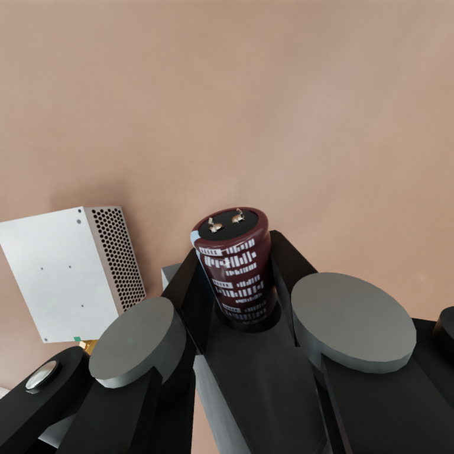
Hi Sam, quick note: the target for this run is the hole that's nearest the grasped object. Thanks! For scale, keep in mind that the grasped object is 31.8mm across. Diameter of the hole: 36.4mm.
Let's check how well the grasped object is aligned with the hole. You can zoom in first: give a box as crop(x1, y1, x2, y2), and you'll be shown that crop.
crop(160, 190, 340, 370)
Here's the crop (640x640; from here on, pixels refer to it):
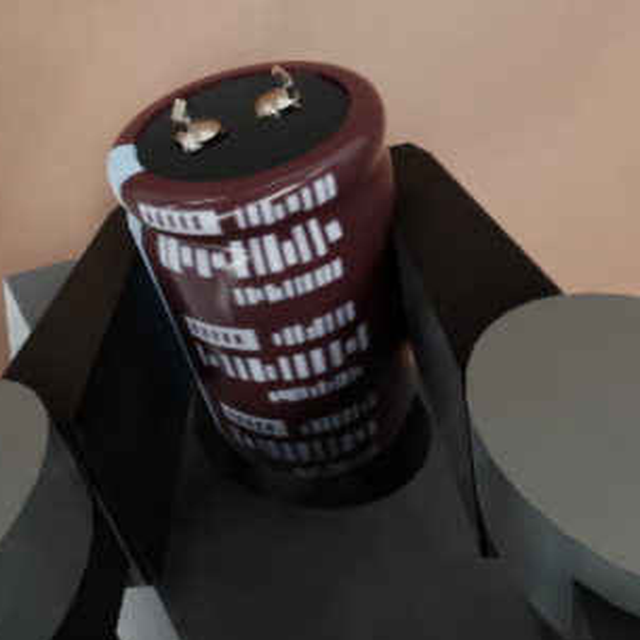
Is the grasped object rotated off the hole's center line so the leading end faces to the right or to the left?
Right
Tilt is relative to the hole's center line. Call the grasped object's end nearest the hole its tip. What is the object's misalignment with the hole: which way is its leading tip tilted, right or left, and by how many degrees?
Right, 10.3 degrees
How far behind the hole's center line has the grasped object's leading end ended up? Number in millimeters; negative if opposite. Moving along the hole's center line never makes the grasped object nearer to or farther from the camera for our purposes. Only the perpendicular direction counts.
0.2
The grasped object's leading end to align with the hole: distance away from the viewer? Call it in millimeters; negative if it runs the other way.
-0.2
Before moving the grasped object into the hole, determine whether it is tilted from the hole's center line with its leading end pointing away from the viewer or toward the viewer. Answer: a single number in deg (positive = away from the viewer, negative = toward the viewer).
20.5
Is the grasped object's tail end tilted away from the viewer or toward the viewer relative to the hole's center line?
Toward
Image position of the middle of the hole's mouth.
(307, 405)
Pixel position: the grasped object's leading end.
(308, 372)
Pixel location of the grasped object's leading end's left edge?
(212, 375)
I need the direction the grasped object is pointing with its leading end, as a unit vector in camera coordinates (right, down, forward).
[0.24, 0.85, 0.47]
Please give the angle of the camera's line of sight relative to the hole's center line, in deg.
52.2
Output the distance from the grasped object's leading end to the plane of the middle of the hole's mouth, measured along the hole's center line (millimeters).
5.8
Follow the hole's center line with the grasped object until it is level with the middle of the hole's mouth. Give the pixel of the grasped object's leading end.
(308, 405)
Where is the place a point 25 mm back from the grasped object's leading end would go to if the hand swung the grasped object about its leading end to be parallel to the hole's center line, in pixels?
(311, 219)
